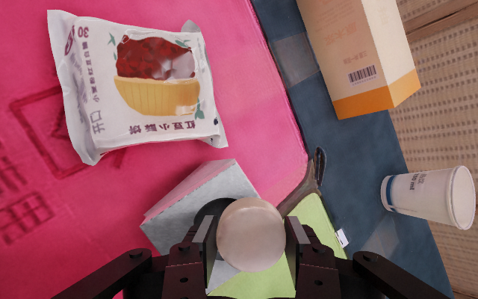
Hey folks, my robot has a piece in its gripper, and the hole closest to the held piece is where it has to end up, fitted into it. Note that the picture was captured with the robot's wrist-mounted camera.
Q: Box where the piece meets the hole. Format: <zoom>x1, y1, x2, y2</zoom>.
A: <zoom>120, 79, 340, 299</zoom>
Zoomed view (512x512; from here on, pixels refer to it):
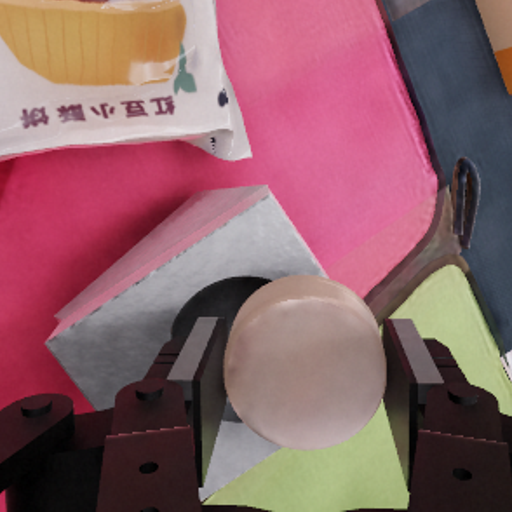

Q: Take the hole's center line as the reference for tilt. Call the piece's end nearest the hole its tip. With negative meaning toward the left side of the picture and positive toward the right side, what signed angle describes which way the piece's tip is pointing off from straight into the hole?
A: +7°

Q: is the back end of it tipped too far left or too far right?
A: left

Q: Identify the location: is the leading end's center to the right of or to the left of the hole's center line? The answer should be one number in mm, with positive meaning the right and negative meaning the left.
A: 16

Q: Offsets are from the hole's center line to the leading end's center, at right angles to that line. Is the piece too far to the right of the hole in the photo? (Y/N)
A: Y
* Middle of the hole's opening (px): (244, 350)
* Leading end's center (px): (305, 347)
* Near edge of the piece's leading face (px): (293, 274)
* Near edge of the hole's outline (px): (232, 277)
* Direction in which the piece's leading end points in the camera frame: [0.06, -0.11, 0.99]
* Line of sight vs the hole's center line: 23°
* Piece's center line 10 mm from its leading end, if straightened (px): (309, 364)
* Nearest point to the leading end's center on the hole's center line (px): (245, 358)
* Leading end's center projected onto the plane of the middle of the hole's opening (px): (302, 339)
